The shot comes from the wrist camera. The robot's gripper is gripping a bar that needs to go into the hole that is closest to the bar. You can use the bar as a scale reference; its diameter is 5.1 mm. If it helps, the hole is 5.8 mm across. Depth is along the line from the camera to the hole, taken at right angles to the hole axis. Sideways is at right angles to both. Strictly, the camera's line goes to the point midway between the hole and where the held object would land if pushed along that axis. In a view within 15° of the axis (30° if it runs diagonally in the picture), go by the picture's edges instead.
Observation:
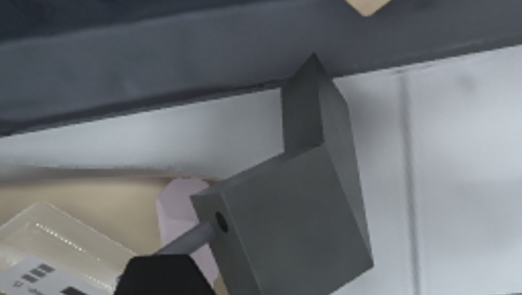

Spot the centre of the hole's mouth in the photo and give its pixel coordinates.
[222, 222]

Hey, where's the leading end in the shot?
[209, 228]

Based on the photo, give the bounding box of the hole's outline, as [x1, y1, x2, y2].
[215, 211, 228, 233]

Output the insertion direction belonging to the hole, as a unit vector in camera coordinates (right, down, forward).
[0.82, -0.34, 0.46]

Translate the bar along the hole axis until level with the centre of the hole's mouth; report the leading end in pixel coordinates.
[216, 225]

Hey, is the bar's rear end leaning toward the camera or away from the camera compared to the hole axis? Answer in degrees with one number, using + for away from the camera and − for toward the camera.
-6.7

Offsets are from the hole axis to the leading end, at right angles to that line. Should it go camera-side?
Yes.

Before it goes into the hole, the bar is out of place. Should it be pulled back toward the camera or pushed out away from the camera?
Pulled back
